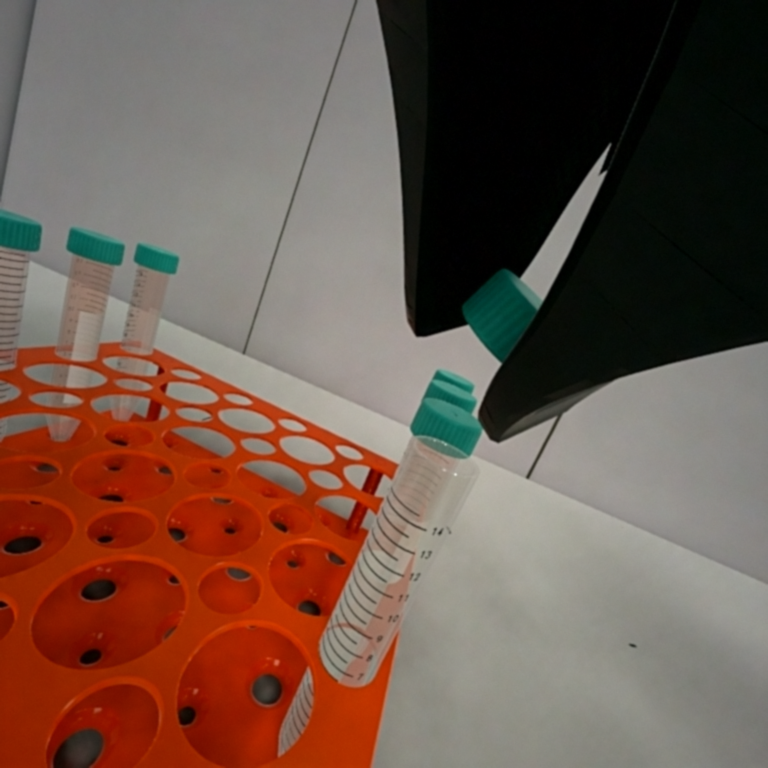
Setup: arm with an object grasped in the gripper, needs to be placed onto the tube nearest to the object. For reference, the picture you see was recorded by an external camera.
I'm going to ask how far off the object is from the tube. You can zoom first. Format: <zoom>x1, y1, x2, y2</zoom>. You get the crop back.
<zoom>340, 270, 660, 590</zoom>
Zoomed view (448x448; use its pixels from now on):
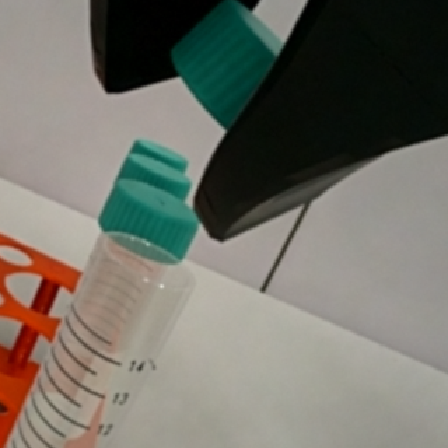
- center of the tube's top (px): (147, 258)
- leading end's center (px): (222, 100)
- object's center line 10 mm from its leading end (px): (278, 52)
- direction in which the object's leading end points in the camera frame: [-0.62, 0.61, 0.50]
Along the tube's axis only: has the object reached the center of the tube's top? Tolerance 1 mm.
no
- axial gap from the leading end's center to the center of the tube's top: 27 mm
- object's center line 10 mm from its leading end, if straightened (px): (252, 36)
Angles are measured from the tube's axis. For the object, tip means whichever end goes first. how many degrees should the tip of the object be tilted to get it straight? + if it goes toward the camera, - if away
+13°
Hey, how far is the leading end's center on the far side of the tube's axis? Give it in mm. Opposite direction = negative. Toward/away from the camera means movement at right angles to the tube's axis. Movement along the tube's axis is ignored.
0
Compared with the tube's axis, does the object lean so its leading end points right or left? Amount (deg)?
24° left
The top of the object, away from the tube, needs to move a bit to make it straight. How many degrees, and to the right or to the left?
24° to the left
